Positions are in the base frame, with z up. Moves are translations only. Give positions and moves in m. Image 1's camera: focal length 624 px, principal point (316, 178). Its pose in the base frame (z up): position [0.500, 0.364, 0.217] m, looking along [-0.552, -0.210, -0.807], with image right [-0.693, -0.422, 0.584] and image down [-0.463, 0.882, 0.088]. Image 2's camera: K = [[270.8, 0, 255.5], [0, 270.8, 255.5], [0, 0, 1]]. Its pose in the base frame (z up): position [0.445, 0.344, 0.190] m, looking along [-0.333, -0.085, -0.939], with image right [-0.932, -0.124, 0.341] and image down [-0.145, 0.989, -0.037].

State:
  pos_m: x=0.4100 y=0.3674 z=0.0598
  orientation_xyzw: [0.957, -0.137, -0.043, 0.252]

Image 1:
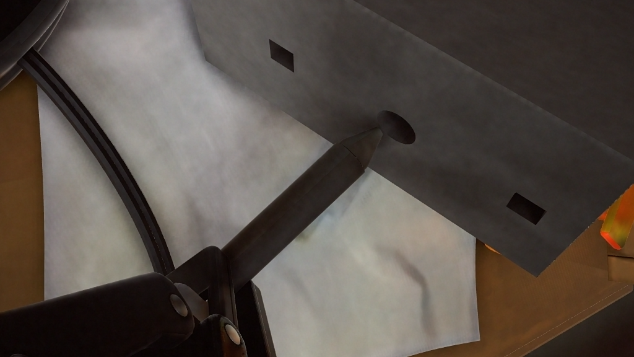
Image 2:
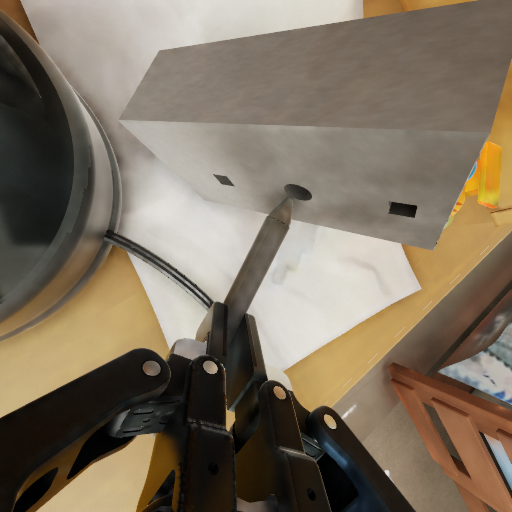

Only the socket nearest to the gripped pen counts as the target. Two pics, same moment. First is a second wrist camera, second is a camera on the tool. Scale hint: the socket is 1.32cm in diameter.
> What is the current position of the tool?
x=0.4100 y=0.3674 z=0.0598

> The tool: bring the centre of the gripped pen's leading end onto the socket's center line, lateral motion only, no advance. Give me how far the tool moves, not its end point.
x=-0.0004 y=0.0001 z=0.0053

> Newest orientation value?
[0.957, -0.137, -0.043, 0.252]
